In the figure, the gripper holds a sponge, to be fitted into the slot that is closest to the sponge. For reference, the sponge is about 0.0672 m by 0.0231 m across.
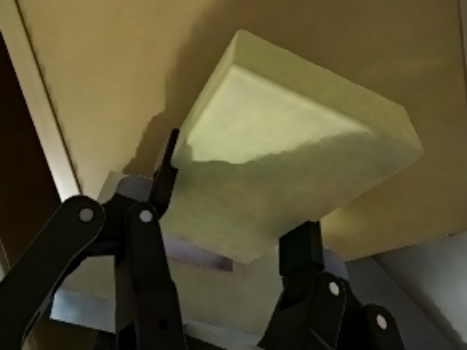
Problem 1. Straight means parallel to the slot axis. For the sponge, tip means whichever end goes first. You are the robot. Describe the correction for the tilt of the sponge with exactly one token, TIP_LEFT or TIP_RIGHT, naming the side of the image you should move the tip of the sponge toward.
TIP_RIGHT
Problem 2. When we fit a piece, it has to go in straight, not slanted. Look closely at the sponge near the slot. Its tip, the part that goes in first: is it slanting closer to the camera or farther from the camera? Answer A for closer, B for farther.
B
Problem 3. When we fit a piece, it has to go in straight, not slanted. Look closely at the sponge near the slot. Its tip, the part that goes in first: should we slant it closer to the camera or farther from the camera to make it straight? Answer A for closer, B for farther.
A
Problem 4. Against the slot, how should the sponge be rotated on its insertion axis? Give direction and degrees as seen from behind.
Anticlockwise 2°
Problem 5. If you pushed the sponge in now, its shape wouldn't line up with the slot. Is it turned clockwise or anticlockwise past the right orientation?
It's turned clockwise past it.
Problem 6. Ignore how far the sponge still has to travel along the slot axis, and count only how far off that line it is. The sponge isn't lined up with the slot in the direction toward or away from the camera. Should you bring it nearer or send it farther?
Farther
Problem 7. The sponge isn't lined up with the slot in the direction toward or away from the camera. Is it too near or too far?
Too near
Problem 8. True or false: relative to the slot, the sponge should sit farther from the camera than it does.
True
